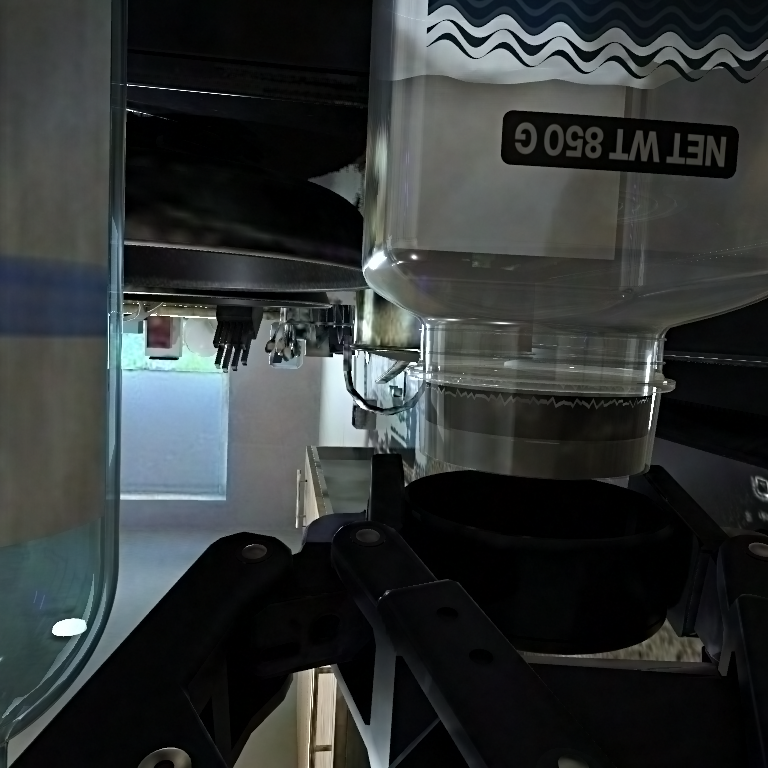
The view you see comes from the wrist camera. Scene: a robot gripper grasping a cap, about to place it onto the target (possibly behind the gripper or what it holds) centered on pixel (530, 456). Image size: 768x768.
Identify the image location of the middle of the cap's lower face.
[532, 498]
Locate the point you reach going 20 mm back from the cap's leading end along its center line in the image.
[526, 591]
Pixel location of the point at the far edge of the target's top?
[532, 440]
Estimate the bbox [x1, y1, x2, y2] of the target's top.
[419, 438, 649, 480]
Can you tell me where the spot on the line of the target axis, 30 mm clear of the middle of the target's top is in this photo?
[522, 590]
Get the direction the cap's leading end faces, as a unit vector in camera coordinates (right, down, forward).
[0.04, -0.99, -0.10]
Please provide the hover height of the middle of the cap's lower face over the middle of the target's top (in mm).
8 mm
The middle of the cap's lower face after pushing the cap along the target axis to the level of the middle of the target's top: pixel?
[534, 462]
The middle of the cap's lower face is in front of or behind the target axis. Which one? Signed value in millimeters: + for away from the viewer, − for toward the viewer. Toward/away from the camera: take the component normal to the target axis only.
-8
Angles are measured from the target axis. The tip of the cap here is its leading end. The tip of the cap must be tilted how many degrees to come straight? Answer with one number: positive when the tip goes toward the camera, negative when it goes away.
-2°
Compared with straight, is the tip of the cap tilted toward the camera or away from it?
The tip is tilted 2° toward the camera.
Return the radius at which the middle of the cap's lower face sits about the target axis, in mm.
8 mm
